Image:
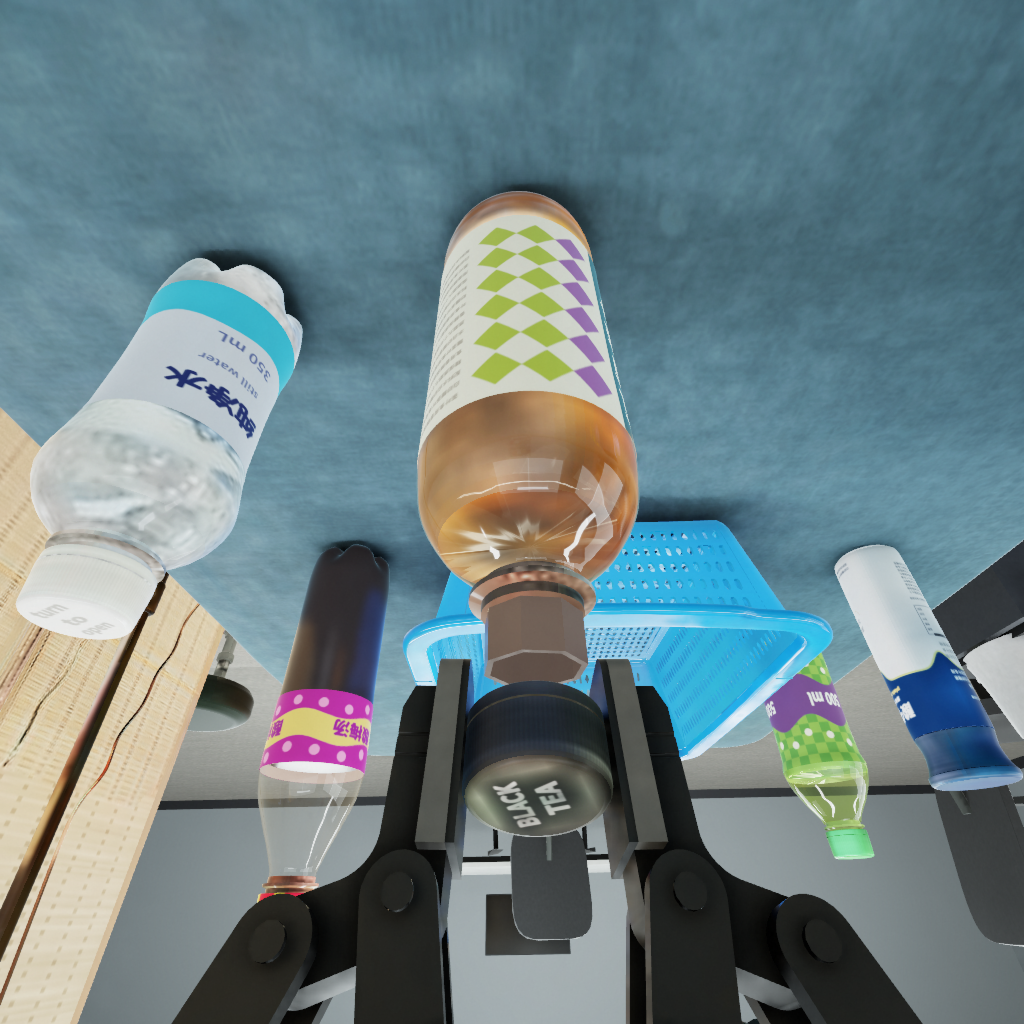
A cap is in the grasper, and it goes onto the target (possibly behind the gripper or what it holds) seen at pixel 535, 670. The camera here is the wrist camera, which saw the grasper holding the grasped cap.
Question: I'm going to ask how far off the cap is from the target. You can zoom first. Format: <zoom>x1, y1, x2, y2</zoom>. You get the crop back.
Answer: <zoom>400, 610, 660, 870</zoom>
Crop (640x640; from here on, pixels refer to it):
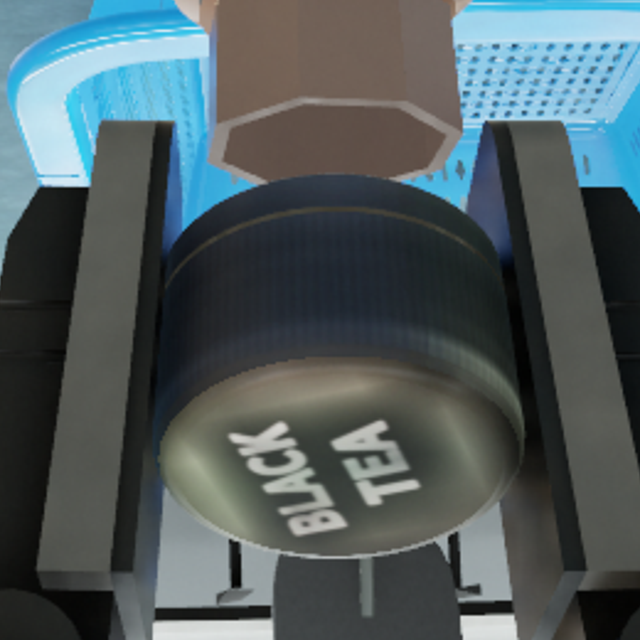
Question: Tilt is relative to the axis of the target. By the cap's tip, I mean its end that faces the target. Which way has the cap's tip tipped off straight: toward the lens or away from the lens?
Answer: Away from the lens, by 20°.
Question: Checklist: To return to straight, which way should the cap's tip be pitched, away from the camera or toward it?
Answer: The tip should be pitched 20° toward the camera.
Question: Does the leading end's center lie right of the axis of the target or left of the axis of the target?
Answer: Left
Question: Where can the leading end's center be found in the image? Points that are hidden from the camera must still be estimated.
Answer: (331, 286)
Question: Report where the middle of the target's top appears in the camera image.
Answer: (332, 148)
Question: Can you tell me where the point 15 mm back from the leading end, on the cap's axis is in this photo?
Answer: (338, 453)
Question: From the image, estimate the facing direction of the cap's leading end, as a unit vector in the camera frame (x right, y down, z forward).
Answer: [0.00, -0.53, 0.85]
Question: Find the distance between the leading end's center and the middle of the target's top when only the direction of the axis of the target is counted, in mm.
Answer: 12.5 mm
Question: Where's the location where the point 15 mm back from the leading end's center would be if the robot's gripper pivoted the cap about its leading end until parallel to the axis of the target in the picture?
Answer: (339, 478)
